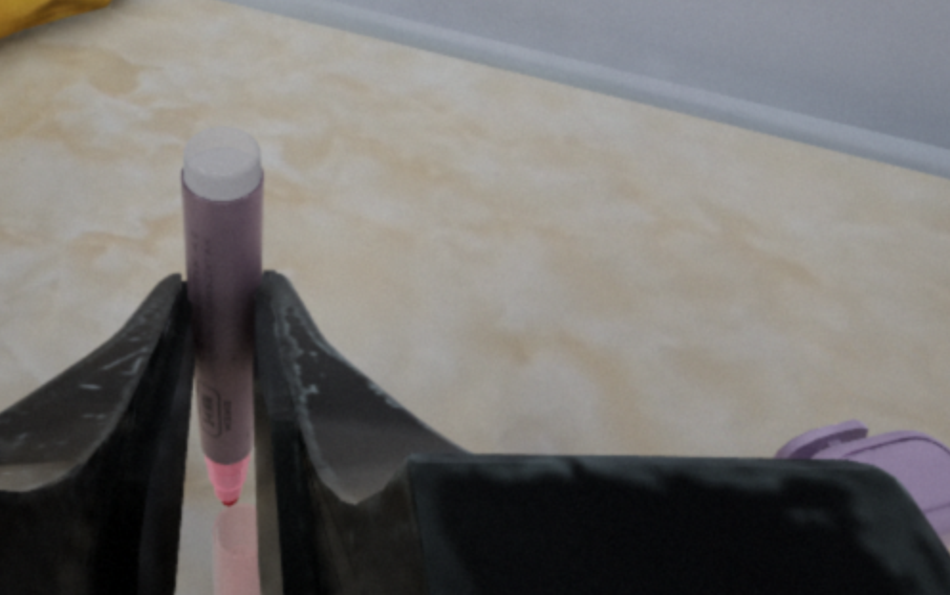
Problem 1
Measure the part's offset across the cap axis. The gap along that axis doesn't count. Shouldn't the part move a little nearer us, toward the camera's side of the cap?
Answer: Yes

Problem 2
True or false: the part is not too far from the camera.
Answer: False

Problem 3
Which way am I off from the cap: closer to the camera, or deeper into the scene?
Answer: Deeper into the scene.

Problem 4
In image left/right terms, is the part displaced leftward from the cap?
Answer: Yes
